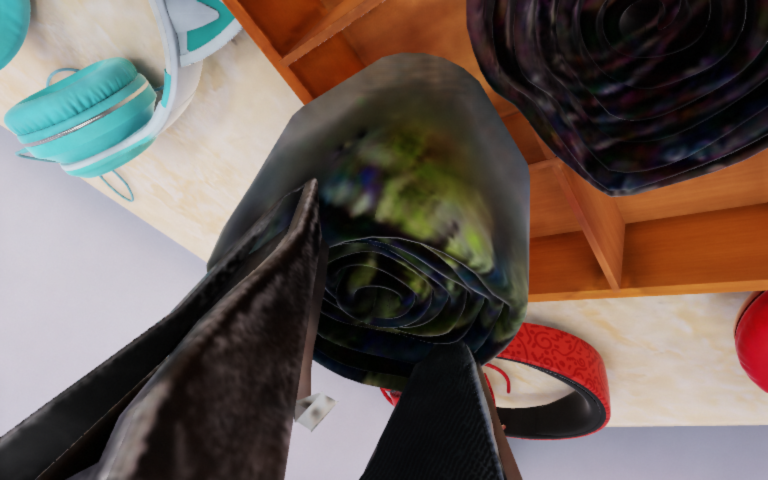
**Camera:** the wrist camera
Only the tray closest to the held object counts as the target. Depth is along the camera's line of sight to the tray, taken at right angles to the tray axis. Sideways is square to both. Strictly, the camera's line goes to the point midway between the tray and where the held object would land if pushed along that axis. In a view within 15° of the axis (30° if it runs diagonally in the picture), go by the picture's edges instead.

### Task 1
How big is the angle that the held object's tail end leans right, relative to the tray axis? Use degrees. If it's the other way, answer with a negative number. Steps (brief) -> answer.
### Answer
Leading end at (405, 170)
50 mm back along its center line: (376, 282)
If it were straight, that would be at (349, 276)
The difference has a component of 25.3 px right
At about 3.34 px/mm, that's 25.3 / 3.34 = 7.6 mm
Its tail end leans asin(7.6 / 50) = 9° that way, so its leading end points left
Answer: +9
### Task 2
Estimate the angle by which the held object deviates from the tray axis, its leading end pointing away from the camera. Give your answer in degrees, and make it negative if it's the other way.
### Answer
+4
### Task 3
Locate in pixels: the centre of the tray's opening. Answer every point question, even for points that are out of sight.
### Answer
(412, 110)
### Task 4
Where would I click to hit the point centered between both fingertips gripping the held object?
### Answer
(363, 290)
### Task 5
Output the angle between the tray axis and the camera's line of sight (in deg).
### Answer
39°
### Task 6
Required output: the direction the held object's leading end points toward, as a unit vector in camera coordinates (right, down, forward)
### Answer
[0.21, -0.76, 0.62]
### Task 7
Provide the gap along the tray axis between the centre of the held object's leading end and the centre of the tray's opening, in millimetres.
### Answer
32.4 mm
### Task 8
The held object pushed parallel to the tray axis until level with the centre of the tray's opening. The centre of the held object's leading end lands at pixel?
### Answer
(432, 118)
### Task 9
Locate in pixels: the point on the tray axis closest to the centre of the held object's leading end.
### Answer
(383, 160)
